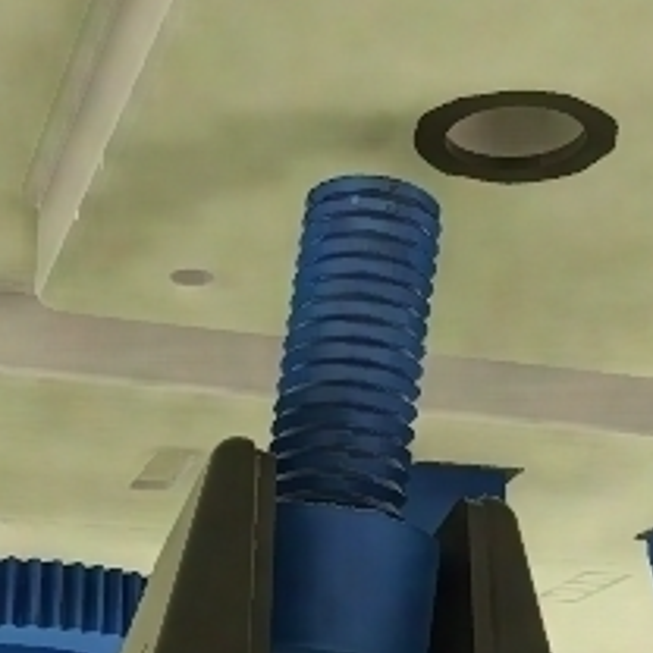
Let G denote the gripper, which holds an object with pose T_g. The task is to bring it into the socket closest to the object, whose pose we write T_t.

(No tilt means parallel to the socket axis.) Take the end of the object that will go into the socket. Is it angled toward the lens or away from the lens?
Away from the lens
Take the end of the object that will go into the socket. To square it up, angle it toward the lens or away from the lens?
Toward the lens
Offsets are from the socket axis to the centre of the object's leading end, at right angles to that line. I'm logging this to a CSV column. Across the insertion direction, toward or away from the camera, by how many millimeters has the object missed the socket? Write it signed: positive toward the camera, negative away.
4
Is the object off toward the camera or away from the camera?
toward the camera
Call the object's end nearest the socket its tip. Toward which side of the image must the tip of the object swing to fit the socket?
Left
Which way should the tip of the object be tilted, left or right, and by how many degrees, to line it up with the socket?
Left, 7 degrees
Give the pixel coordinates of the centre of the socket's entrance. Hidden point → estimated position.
(515, 139)
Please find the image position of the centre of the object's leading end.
(375, 205)
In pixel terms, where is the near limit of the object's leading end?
(371, 173)
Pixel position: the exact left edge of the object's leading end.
(305, 199)
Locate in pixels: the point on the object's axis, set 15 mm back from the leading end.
(344, 443)
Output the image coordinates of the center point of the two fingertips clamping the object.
(344, 529)
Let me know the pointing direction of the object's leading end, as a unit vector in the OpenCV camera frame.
[0.11, -0.94, 0.31]
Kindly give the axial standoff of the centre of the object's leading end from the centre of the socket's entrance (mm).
6
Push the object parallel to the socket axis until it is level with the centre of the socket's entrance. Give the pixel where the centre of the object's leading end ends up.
(374, 113)
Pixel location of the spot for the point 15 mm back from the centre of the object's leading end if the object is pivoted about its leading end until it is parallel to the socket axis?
(377, 446)
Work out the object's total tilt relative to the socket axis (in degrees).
7
